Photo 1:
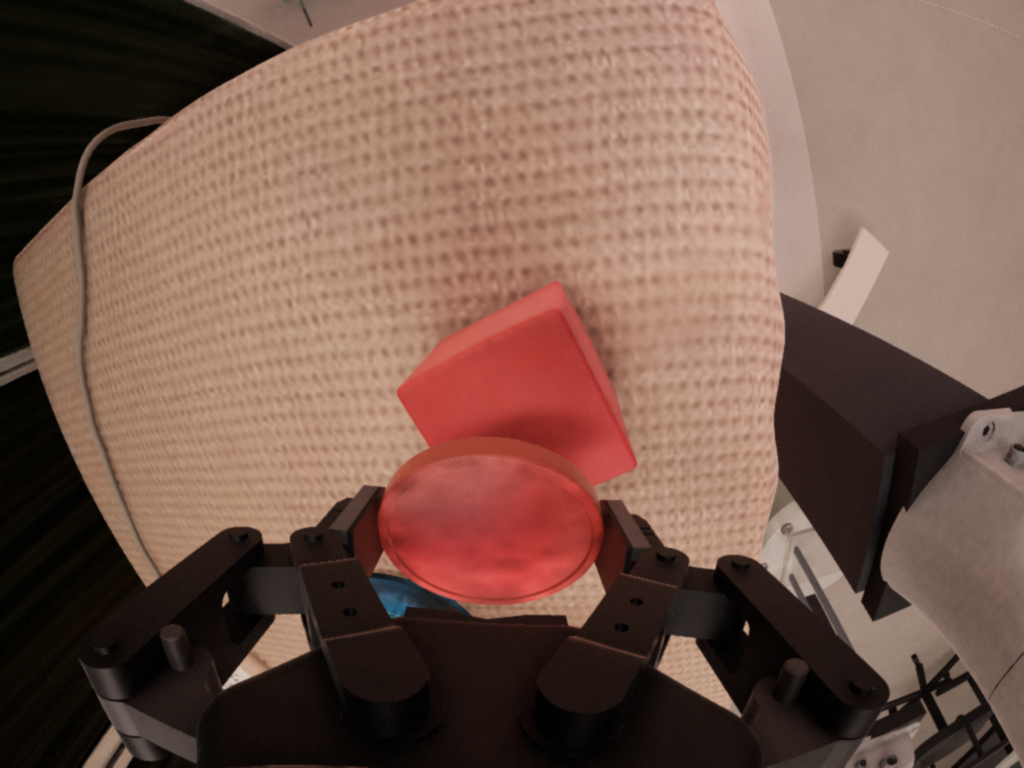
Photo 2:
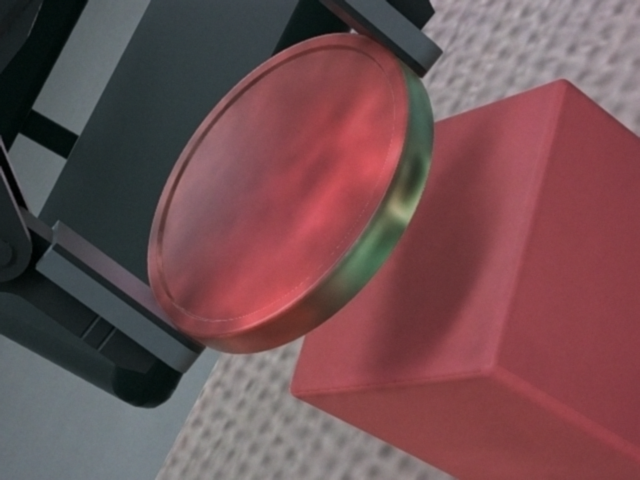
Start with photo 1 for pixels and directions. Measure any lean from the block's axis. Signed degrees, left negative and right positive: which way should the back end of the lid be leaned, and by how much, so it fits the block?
-6°
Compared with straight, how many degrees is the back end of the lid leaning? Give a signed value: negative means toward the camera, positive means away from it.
+7°
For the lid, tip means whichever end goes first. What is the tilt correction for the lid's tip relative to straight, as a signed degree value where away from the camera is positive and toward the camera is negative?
+7°
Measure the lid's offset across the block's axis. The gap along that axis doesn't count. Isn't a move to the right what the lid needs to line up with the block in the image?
Yes
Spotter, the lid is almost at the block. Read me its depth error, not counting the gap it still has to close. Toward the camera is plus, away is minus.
-15.0 mm
